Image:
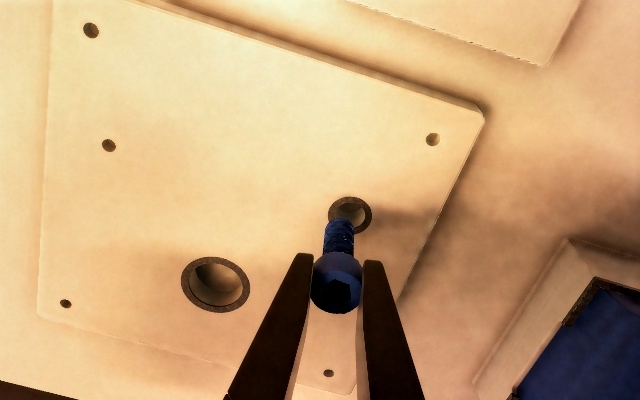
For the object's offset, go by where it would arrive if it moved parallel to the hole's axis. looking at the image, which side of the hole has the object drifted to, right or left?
left

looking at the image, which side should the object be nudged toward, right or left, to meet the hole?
right

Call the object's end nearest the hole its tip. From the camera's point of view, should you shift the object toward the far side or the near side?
The near side

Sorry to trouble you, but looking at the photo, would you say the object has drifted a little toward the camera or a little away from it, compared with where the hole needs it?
away

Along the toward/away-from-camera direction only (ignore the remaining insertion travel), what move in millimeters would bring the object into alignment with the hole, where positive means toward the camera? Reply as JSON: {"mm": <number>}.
{"mm": 1.8}
